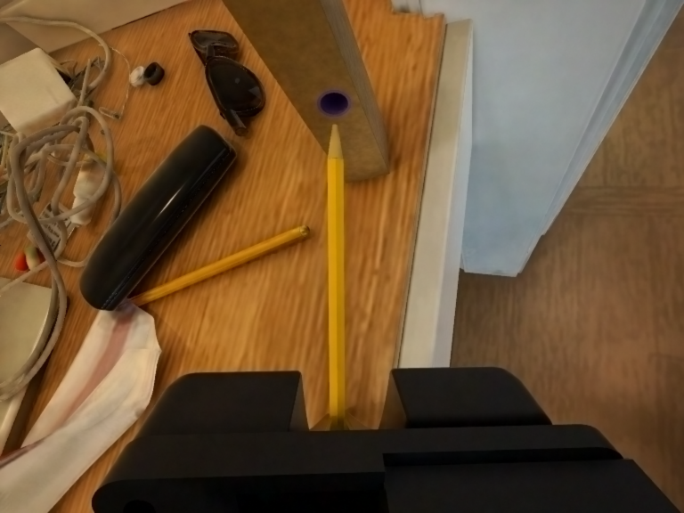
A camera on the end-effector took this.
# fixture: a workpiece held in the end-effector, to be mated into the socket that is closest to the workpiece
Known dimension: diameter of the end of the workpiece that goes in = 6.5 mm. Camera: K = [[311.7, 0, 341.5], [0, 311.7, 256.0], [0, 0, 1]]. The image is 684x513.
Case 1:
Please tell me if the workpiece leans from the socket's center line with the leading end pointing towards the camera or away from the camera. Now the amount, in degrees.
21.6° towards

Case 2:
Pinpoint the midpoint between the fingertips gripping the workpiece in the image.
(336, 421)

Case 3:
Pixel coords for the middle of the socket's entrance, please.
(334, 104)

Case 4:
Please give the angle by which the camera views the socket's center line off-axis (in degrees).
45.5

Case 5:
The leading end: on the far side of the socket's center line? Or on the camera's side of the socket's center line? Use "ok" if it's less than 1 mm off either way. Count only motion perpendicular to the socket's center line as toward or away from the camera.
Camera's side

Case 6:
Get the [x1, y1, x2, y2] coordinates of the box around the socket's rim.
[320, 92, 348, 114]

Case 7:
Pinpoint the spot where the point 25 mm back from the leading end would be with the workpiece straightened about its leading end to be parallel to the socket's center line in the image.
(336, 176)

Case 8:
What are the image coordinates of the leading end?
(335, 125)

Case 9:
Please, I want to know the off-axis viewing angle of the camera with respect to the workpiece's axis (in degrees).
70.3

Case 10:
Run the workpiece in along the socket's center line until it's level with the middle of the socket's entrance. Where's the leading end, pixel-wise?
(334, 100)

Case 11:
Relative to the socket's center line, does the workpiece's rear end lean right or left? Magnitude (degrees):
0.9° left

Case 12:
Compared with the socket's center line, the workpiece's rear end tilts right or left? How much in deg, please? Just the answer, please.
0.9° left

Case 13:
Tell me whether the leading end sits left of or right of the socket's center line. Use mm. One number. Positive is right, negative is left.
0.2

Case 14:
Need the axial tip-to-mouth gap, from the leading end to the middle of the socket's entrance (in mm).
12.9
